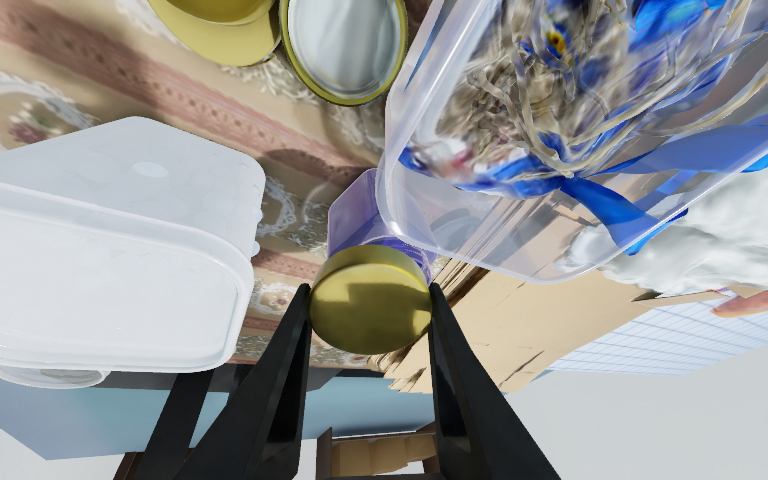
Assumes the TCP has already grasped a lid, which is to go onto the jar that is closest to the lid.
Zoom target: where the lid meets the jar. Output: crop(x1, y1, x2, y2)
crop(150, 130, 420, 400)
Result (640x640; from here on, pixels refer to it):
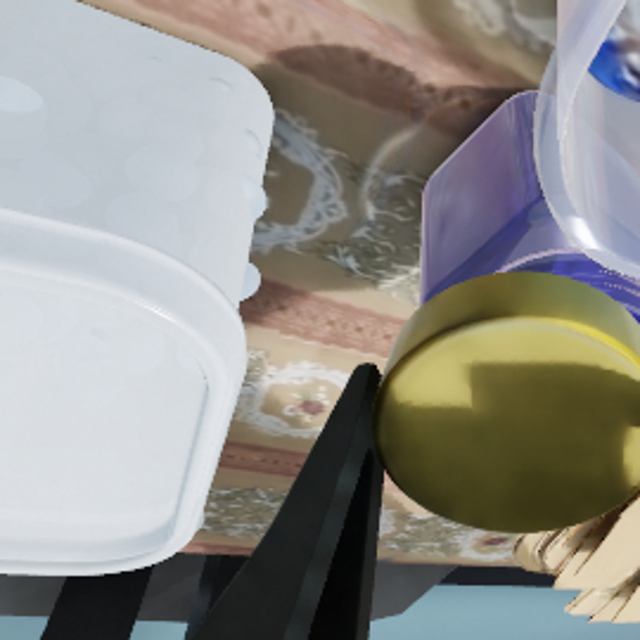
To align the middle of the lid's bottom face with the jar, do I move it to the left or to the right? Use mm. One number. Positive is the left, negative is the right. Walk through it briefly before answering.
Leading end at [522, 385], jar at [570, 369]
Gap along the axis ≈ 16.5 mm
Pushed straight on, it lands at [515, 327]
Its miss has a component of 47.1 px to the left
Scale that way ≈ 4.07 px/mm
Offset = 47.1 / 4.07 = 11.6 mm
Answer: -11.6
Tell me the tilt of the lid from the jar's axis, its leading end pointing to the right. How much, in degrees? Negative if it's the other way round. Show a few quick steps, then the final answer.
Leading end at [522, 385]
10 mm back along its center line: [522, 419]
If it were straight, that would be at [528, 426]
The difference has a component of 4.5 px to the left
At about 5.02 px/mm, that's 4.5 / 5.02 = 0.9 mm
Its rear end leans asin(0.9 / 10) = 5° that way, so its leading end points to the right
Answer: 5
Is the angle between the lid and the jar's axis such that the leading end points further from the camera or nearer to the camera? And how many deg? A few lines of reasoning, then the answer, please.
If it were straight, the lid would be seen about 54° from end-on
It's seen about 41° from end-on
Its rear end leans 54 - 41 = 13° nearer to the camera, so its leading end points further from the camera
Answer: 13° further
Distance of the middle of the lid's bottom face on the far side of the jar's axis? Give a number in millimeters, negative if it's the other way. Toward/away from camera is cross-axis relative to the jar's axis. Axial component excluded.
-19.7
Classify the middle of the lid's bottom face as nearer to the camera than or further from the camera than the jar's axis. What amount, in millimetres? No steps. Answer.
19.7 mm nearer
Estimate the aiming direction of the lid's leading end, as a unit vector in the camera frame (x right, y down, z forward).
[-0.03, -0.49, 0.87]
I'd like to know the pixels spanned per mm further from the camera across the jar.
2.3
